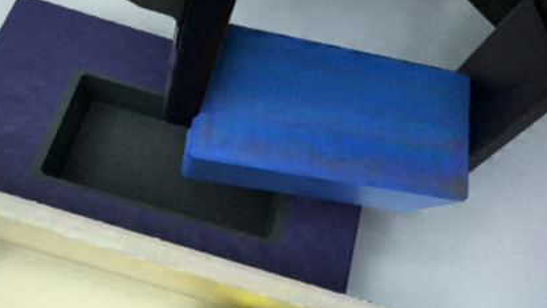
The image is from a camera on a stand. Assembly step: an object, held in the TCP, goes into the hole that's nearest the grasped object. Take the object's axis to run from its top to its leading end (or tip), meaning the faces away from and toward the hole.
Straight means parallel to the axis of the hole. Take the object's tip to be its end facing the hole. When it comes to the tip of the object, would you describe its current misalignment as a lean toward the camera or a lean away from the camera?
Away
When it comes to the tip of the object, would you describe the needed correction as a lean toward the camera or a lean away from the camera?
Toward
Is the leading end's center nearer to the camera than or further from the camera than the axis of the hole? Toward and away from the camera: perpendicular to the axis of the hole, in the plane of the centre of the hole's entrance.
Further
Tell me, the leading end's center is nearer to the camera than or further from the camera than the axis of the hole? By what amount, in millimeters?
Further, 11.3 mm
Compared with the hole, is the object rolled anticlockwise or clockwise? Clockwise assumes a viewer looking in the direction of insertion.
Anticlockwise
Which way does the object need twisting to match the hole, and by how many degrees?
Clockwise, 9°
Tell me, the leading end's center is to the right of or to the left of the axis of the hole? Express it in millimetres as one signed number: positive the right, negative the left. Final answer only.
31.2
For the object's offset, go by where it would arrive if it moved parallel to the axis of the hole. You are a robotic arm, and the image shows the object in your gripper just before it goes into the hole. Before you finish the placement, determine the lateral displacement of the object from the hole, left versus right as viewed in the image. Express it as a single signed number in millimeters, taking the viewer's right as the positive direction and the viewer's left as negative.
+31.2 mm
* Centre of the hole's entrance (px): [173, 153]
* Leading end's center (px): [303, 140]
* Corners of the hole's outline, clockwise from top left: [82, 72], [295, 136], [269, 239], [37, 172]
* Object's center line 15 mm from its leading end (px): [321, 126]
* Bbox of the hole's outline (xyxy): [37, 72, 295, 239]
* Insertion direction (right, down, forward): [-0.15, 0.35, 0.93]
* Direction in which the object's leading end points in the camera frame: [-0.20, 0.20, 0.96]
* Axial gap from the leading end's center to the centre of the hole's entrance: 8.0 mm
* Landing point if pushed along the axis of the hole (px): [296, 151]
